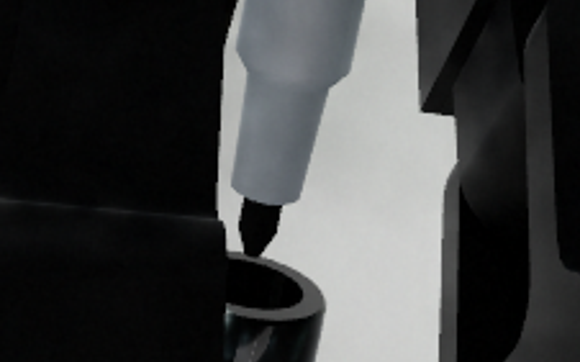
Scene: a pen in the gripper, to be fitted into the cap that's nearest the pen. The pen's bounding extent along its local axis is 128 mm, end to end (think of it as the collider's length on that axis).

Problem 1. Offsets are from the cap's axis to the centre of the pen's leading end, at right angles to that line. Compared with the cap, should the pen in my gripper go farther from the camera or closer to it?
It should go farther from the camera.

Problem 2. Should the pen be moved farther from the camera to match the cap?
Yes

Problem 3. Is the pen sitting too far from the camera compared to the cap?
No

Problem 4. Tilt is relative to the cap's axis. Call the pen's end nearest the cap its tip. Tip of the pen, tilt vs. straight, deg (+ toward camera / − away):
-6°
